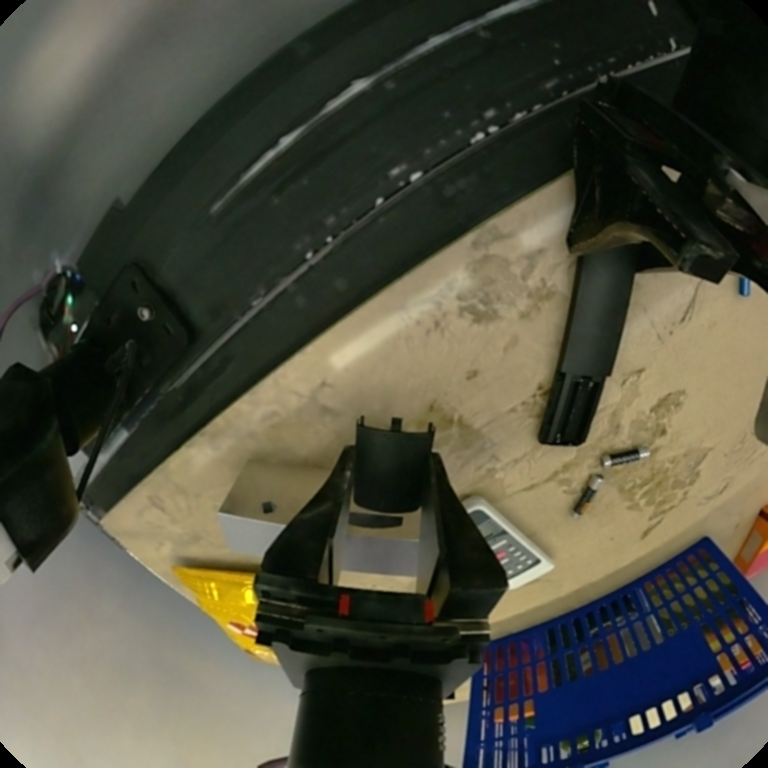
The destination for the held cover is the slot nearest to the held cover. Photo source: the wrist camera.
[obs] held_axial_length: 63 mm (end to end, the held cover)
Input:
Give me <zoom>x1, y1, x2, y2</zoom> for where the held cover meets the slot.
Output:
<zoom>260, 360, 510, 610</zoom>
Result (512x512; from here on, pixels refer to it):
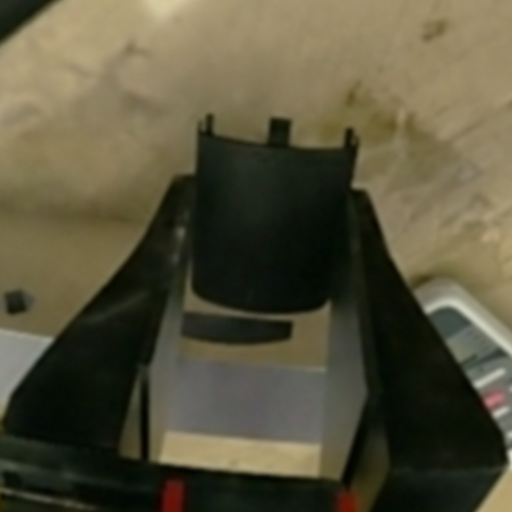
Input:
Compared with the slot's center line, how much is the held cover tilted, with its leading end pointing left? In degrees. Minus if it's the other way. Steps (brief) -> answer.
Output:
Leading end at (258, 306)
50 mm back along its center line: (275, 160)
If it were straight, that would be at (271, 158)
The difference has a component of 4.0 px right
At about 4.25 px/mm, that's 4.0 / 4.25 = 0.9 mm
Its tail end leans asin(0.9 / 50) = 1° that way, so its leading end points left
Answer: 1
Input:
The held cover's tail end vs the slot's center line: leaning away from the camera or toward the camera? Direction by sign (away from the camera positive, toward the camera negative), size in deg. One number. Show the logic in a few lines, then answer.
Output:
If it were straight, the held cover would be seen about 44° from end-on
It's seen about 44° from end-on
Its tail end leans 44 - 44 = 0°
Answer: 0
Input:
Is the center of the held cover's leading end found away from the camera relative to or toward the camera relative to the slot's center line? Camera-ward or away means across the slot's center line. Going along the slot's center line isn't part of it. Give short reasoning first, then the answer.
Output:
Leading end at (258, 306), slot at (223, 329)
Gap along the axis ≈ 20.4 mm
Pushed straight in, it lands at (253, 354)
Its miss has a component of 22.4 px toward the camera
Scale that way ≈ 2.46 px/mm
Offset = 22.4 / 2.46 = 9.1 mm
Answer: Toward
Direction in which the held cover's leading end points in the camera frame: [-0.08, 0.89, 0.45]
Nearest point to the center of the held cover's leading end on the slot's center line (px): (225, 281)
